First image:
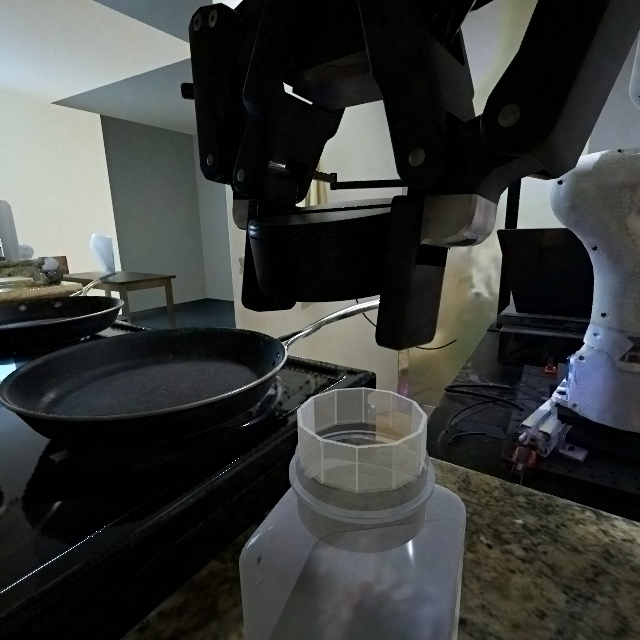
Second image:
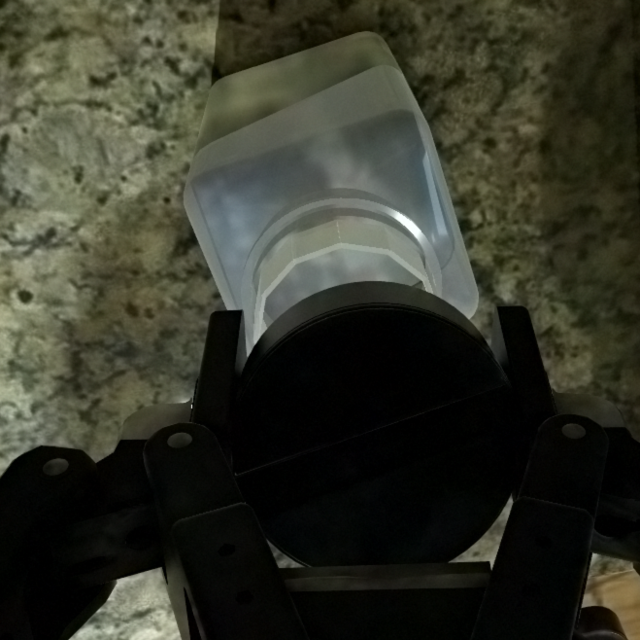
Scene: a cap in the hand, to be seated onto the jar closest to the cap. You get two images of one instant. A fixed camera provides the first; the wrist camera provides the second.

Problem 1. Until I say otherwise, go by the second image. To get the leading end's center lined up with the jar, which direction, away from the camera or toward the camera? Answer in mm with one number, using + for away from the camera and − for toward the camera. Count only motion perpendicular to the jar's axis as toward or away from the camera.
8.5
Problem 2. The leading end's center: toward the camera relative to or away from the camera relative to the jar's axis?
Toward
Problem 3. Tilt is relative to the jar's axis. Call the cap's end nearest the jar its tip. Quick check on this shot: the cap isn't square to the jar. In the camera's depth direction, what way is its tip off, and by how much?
Away from the camera, 10°
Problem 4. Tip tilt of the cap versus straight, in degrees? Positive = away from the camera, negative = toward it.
+10°
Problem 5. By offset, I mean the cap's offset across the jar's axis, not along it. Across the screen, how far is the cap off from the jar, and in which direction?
2.2 mm to the right
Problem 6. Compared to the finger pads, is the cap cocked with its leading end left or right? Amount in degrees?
Left, 2°
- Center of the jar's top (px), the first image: [360, 412]
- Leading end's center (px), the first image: [341, 275]
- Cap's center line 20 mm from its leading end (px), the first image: [335, 211]
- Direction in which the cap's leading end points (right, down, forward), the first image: [0.12, 0.92, 0.36]
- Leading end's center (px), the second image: [371, 409]
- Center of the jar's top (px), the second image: [348, 330]
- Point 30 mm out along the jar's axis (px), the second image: [357, 393]
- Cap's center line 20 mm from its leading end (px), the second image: [377, 451]
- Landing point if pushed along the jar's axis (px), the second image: [352, 298]
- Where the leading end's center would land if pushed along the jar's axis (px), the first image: [343, 420]
